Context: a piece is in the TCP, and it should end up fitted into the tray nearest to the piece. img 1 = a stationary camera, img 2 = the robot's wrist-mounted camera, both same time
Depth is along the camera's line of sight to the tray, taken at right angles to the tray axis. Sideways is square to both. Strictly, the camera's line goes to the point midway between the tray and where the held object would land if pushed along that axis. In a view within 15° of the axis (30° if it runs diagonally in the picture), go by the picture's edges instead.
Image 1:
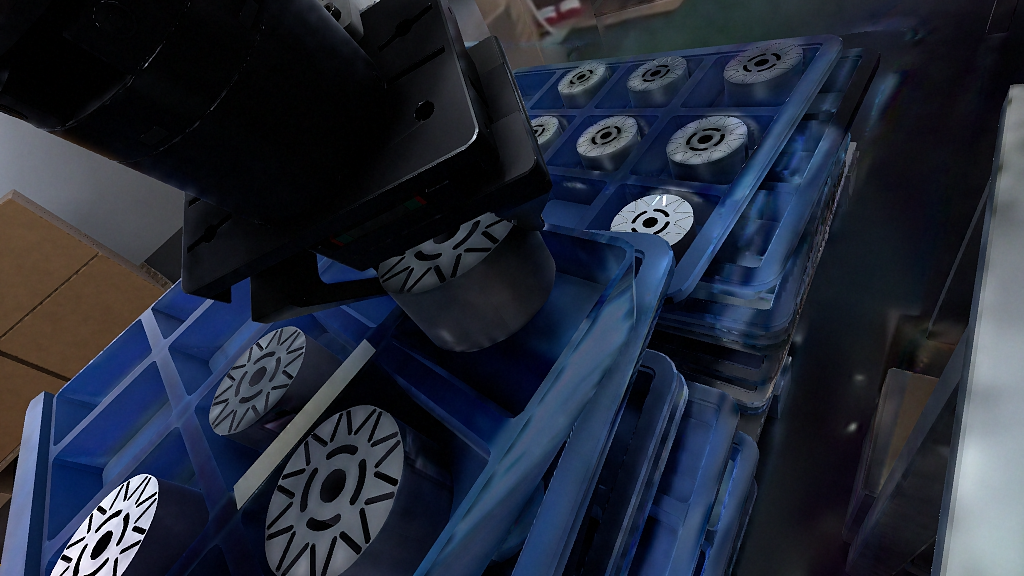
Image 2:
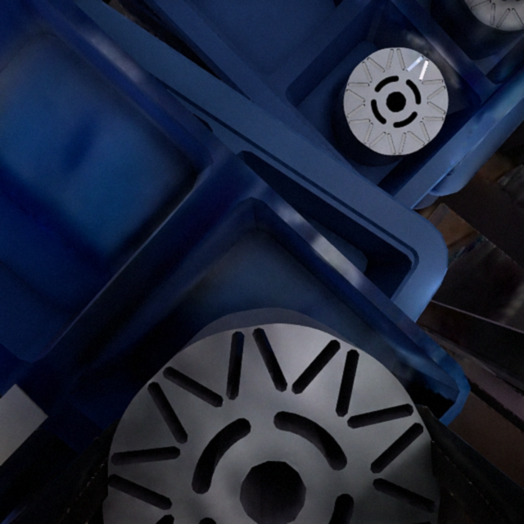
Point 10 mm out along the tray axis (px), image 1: (489, 286)
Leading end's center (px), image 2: (267, 419)

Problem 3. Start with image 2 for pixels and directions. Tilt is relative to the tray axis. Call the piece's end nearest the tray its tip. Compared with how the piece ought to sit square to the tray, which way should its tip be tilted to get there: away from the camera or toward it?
Toward it

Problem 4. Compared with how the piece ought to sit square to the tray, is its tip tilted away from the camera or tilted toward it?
Away from the camera
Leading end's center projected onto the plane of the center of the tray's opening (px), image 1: (497, 303)
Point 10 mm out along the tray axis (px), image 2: (268, 406)
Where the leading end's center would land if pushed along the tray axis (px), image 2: (266, 404)
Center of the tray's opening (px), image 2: (267, 393)

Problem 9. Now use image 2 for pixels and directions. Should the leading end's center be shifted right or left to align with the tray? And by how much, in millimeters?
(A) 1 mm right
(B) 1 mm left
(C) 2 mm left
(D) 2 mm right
A

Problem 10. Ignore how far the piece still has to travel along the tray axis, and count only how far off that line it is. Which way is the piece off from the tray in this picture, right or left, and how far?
Left, 1 mm
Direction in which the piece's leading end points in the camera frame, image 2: [-0.02, 0.04, 1.00]
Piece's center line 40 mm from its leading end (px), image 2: (272, 492)
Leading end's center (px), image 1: (488, 292)
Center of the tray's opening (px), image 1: (497, 297)
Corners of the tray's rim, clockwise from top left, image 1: (487, 217), (632, 248), (514, 424), (385, 338)
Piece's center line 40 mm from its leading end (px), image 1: (447, 234)

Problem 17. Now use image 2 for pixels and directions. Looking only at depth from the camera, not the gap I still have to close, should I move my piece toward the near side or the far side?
Toward the near side.

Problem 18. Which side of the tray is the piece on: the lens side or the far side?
the far side
